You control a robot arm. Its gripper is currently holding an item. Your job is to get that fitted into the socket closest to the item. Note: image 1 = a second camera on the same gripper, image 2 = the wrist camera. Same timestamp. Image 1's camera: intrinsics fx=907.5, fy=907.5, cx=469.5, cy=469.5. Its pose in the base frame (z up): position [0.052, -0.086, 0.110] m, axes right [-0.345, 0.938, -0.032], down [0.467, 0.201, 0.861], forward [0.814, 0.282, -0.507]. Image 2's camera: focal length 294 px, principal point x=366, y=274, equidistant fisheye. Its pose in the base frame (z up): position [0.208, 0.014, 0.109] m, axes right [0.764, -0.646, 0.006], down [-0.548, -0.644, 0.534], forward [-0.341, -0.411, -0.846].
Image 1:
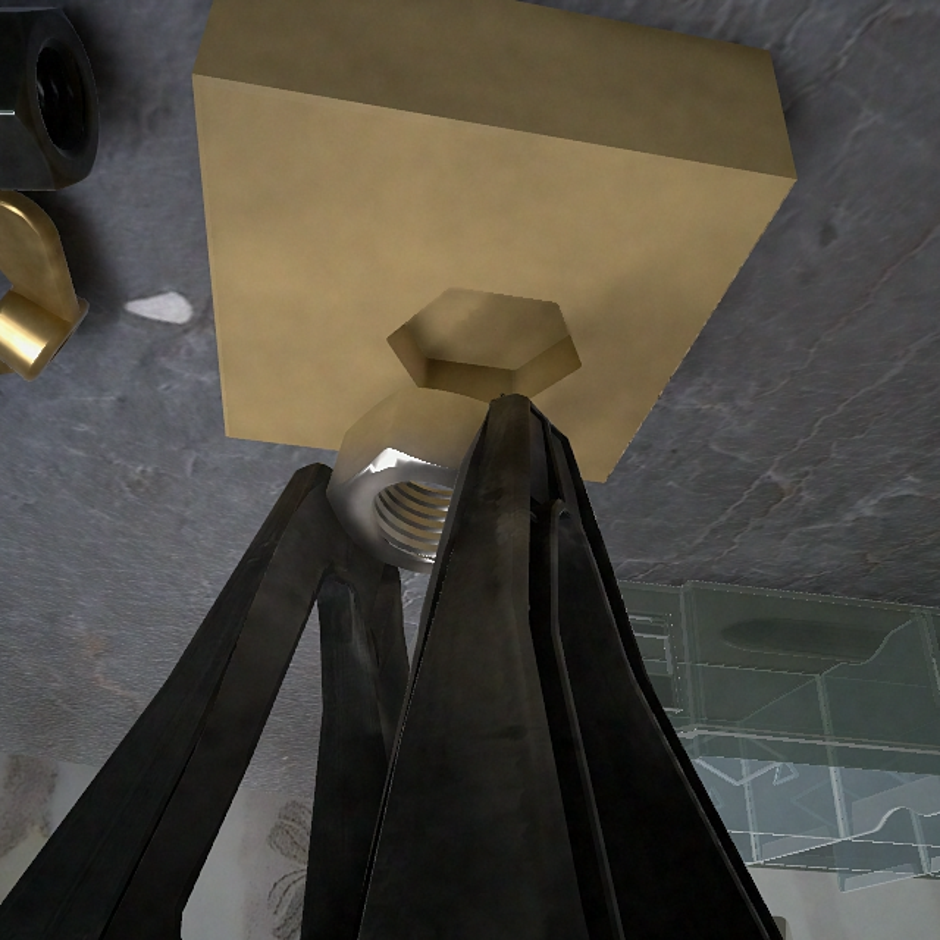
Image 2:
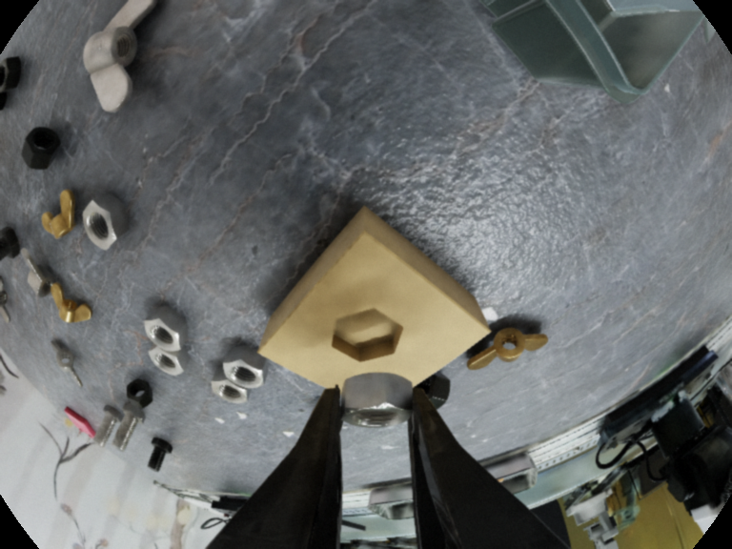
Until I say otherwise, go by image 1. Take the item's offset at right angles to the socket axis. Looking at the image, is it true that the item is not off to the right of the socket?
Yes
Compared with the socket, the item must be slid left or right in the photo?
Right
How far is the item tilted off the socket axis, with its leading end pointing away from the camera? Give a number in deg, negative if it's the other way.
9.9
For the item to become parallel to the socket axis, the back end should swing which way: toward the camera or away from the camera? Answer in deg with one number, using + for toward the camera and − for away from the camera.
-9.9
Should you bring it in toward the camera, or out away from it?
Out away from it
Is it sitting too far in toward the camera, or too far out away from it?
Too far in toward the camera
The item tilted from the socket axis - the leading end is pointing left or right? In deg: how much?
Right, 6.8°
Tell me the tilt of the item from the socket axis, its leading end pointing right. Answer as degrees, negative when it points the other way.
6.8
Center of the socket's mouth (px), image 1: x=485, y=352
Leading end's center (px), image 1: x=442, y=450
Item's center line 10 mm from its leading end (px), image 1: x=429, y=506
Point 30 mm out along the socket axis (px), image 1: x=480, y=530
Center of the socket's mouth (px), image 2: x=366, y=337
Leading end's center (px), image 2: x=375, y=385
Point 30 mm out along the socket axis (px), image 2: x=367, y=400
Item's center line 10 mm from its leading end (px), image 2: x=376, y=411
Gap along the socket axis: 20 mm
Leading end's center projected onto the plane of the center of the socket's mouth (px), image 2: x=374, y=347
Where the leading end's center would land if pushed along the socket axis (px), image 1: x=448, y=337
